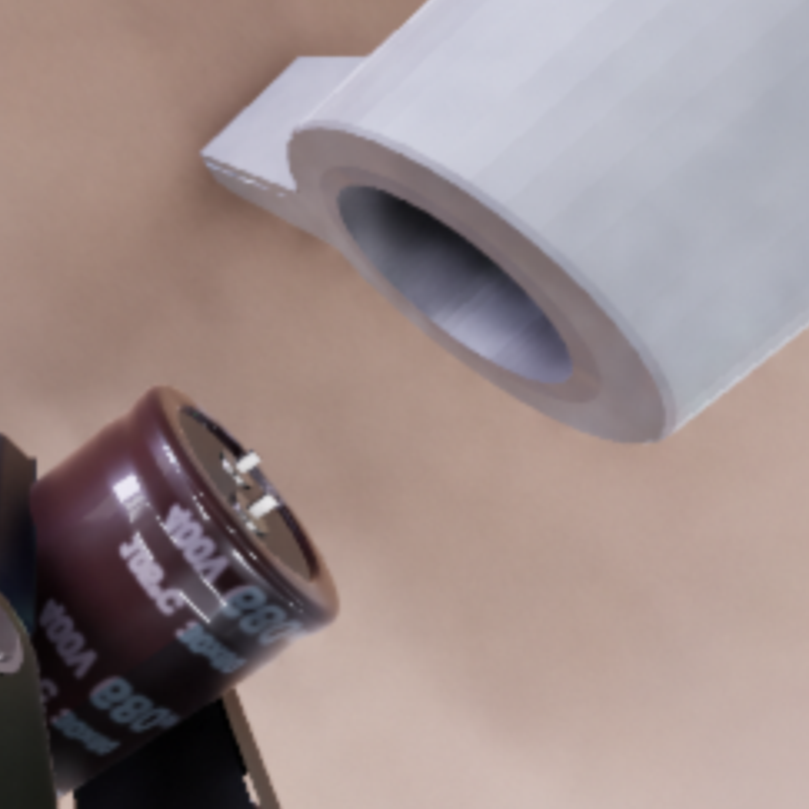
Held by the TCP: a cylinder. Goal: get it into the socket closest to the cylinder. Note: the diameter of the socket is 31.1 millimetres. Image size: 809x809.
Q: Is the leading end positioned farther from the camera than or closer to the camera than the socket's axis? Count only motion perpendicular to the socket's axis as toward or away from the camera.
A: Closer
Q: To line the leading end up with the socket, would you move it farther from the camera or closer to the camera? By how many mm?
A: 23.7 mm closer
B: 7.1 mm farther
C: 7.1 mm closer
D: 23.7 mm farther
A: B
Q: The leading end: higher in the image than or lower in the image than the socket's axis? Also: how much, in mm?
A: 2.9 mm lower
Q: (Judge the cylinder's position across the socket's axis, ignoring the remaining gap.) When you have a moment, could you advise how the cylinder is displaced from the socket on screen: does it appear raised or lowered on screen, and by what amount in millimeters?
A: Lowered, 2.9 mm
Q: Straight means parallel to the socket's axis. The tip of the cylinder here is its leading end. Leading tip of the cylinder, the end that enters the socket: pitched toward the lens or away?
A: Toward the lens
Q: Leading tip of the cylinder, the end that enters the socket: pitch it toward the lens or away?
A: Away
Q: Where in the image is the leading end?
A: [264, 473]
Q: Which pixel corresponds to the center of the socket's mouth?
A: [440, 283]
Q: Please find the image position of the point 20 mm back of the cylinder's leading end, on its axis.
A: [129, 574]
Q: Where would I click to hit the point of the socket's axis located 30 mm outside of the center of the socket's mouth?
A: [244, 455]
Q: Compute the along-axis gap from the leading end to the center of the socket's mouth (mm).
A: 29.3
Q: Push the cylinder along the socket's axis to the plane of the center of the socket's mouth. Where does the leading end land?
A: [479, 287]
